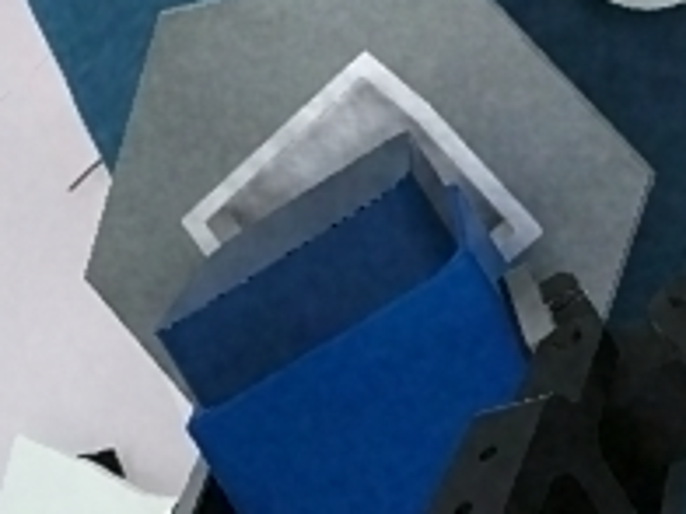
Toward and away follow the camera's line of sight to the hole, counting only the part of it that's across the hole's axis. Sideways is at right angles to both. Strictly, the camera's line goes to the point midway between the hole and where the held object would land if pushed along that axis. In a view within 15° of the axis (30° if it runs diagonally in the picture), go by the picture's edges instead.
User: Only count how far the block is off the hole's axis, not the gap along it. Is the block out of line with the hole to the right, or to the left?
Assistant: right

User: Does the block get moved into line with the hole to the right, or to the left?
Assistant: left

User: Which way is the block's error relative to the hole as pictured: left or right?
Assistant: Right

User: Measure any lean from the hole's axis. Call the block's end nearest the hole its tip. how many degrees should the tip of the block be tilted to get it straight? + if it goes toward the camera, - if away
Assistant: +3°

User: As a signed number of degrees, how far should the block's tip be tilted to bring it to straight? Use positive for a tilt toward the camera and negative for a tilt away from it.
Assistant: +3°

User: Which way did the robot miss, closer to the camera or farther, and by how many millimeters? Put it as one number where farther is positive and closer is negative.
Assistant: +5 mm

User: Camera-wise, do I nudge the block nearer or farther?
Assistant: nearer

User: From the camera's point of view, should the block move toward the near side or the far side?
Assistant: Toward the near side.

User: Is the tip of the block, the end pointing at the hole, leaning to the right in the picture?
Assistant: No

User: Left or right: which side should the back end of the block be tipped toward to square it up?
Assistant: Left

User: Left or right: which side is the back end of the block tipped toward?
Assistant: Right

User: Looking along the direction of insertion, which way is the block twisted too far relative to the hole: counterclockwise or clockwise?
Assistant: clockwise

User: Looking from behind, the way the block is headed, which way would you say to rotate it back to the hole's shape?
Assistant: Counterclockwise.
